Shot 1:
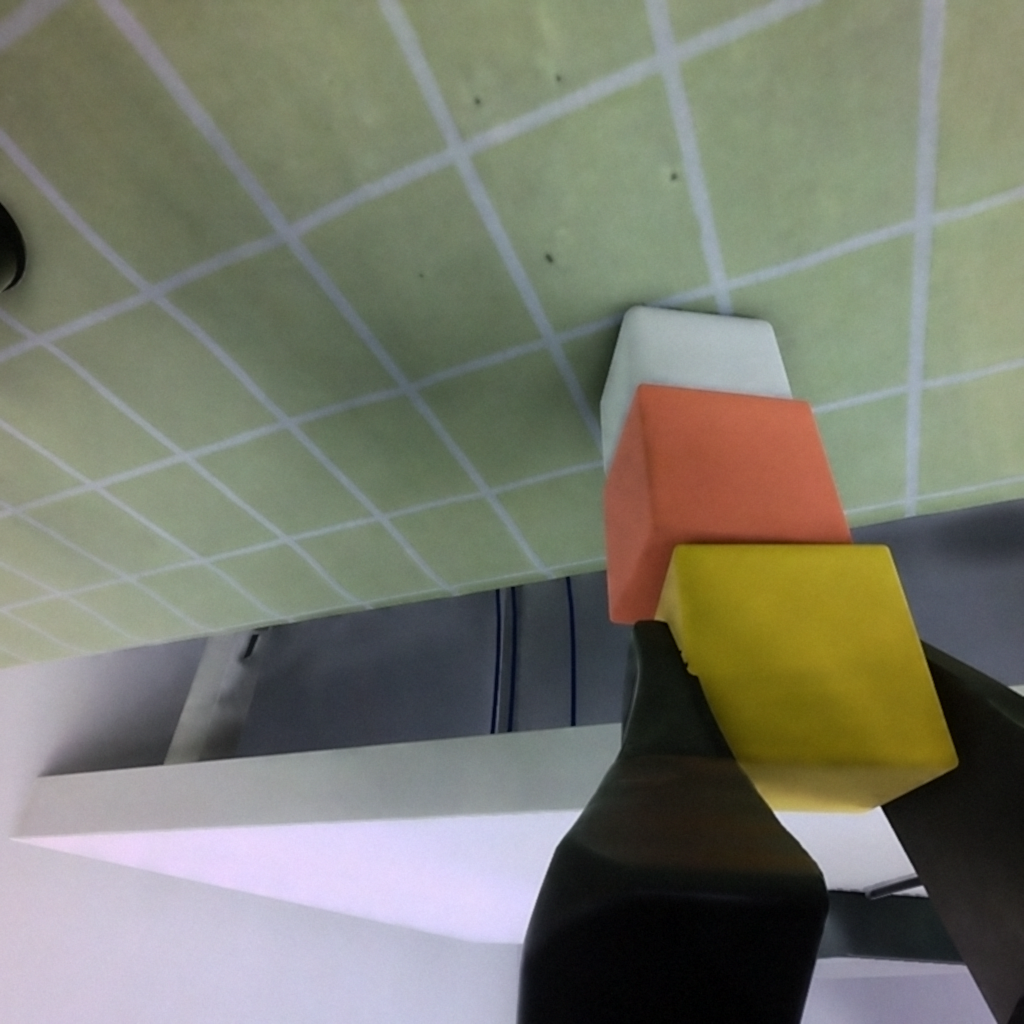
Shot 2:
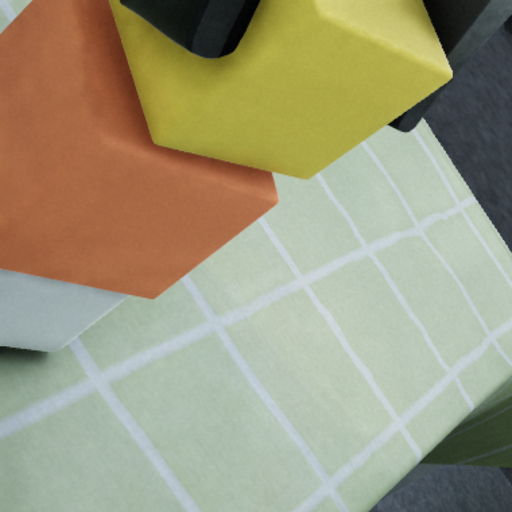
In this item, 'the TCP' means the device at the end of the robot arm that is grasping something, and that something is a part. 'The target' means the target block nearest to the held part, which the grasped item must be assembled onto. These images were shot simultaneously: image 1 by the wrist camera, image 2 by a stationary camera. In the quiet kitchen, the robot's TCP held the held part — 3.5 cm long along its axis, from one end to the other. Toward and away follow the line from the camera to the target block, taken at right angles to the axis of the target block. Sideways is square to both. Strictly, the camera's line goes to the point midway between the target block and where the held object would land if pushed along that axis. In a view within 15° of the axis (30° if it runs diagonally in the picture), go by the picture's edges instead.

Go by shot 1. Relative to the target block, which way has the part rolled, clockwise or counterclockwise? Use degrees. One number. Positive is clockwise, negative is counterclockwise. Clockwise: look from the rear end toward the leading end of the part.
-8
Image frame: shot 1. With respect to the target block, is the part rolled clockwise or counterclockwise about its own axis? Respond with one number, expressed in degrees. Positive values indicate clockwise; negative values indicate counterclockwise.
-8
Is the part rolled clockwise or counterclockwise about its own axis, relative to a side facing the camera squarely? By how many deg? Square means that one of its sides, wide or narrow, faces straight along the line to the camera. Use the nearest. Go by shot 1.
clockwise, 18°
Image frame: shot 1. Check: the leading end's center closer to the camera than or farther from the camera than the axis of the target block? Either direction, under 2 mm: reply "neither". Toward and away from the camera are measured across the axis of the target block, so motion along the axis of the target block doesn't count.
neither
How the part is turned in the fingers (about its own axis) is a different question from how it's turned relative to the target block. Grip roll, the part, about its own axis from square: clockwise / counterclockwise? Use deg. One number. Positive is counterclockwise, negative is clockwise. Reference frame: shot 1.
4
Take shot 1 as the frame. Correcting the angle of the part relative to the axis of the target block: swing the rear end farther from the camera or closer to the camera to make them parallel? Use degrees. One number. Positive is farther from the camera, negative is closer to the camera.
-3
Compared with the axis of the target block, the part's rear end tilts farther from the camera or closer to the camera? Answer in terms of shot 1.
farther
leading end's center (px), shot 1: (755, 590)
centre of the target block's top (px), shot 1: (720, 590)
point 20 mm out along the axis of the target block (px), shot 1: (736, 692)
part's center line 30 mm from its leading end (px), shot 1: (787, 758)
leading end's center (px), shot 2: (208, 80)
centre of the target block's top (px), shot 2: (180, 87)
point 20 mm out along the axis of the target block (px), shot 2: (261, 13)
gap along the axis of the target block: 1.2 mm
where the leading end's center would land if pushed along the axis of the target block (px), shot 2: (203, 84)
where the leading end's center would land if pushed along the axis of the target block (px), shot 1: (754, 584)
